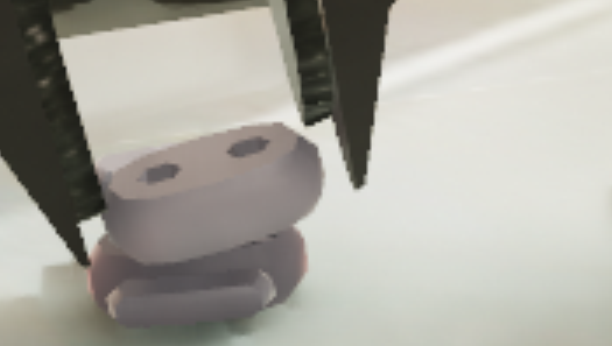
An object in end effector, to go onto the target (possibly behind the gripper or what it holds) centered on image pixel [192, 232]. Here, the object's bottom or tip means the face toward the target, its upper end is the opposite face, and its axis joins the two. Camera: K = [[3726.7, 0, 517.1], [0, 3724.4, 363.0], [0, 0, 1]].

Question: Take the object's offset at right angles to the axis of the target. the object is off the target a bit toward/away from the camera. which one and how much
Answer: toward, 5.9 mm
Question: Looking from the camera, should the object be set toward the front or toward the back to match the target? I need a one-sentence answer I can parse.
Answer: It should be set toward the back.
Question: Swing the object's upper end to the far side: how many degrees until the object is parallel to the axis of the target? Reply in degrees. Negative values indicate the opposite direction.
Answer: 3
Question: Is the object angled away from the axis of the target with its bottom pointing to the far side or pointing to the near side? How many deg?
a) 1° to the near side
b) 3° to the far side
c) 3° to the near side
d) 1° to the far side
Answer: b
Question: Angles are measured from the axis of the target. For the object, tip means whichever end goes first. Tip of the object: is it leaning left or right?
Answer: Right.
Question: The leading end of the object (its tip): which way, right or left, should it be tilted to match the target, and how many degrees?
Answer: Left, 7°
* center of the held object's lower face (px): [222, 224]
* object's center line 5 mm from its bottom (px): [209, 180]
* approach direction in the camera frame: [0.10, 0.91, 0.40]
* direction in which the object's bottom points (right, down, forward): [0.21, 0.86, 0.46]
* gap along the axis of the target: 2.6 mm
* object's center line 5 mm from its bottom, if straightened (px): [215, 177]
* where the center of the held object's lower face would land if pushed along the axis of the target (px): [225, 249]
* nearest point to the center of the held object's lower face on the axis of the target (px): [189, 208]
